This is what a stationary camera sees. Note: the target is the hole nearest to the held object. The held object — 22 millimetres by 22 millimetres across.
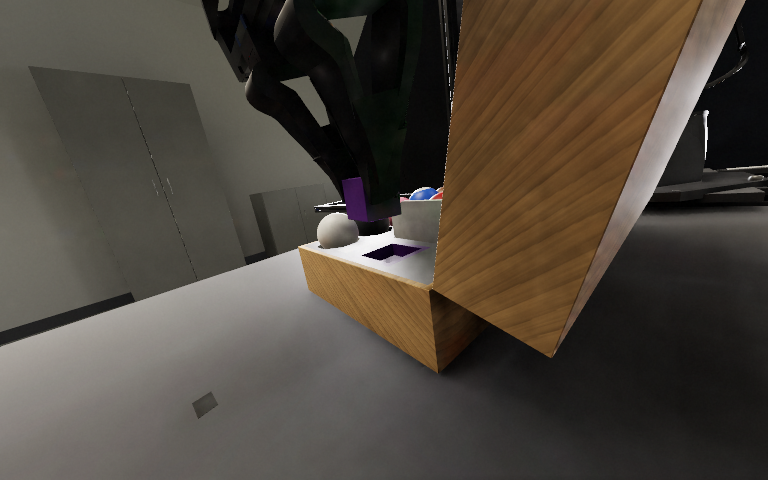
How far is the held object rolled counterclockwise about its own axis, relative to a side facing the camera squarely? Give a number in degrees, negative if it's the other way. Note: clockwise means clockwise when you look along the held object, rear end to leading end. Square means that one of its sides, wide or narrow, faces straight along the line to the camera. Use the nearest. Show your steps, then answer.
Across its leading end, its midline runs from (357, 221) to (390, 213)
Square to the camera, that would run from (354, 219) to (394, 214)
So it's rolled about 32° counterclockwise
Final answer: 32

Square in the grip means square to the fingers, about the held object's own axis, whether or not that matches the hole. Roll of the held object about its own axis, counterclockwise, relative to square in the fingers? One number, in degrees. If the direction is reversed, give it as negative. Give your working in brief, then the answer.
Across its leading end, its midline runs from (357, 221) to (390, 213)
Square in the fingers, that would run from (357, 221) to (389, 213)
So it's rolled about 2° clockwise
Final answer: -2

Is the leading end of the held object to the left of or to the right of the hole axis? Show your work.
Leading end at (374, 217), hole at (390, 252)
Gap along the axis ≈ 21.2 mm
Pushed straight in, it lands at (380, 253)
Its miss has a component of 10.4 px left
Scale that way ≈ 1.75 px/mm
Offset = 10.4 / 1.75 = 5.9 mm
Final answer: Left
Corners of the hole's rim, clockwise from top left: (360, 255), (392, 243), (422, 248), (388, 263)
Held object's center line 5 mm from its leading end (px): (373, 208)
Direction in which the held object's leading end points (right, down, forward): [0.12, 0.96, 0.25]
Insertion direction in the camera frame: [0.15, 0.96, 0.25]
